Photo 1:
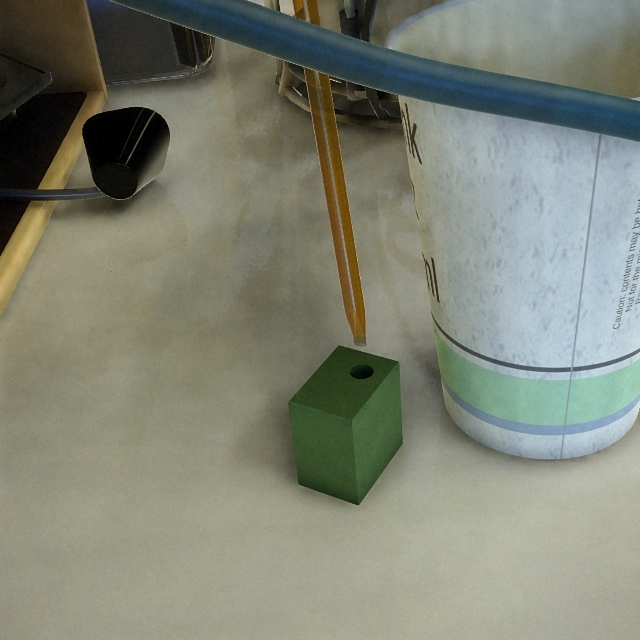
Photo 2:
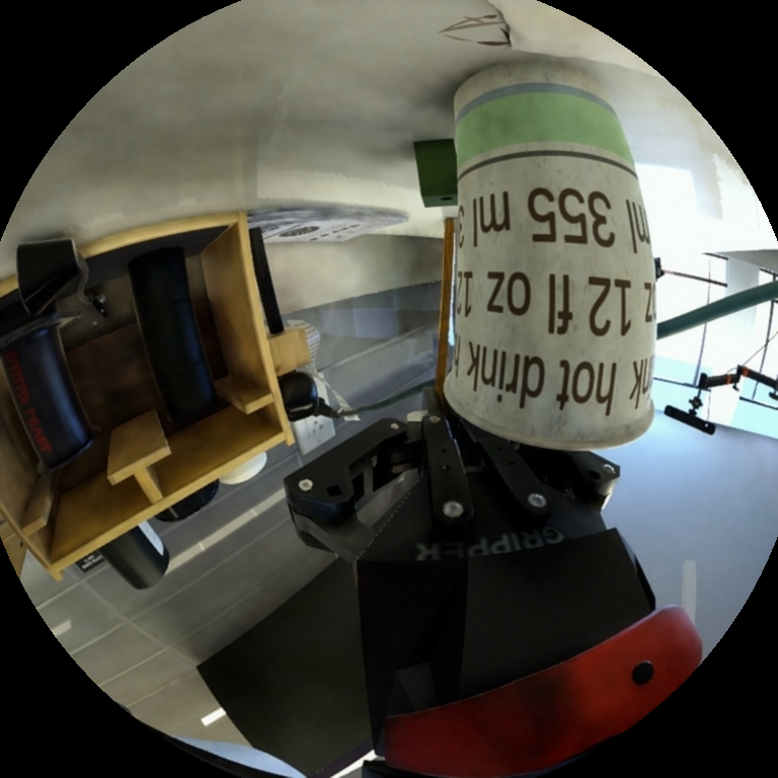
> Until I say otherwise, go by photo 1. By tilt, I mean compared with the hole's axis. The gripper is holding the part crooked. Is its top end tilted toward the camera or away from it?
away

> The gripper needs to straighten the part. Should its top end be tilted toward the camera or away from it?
toward

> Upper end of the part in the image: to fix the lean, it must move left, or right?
right

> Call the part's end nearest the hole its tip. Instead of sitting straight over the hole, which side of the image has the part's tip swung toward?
Right
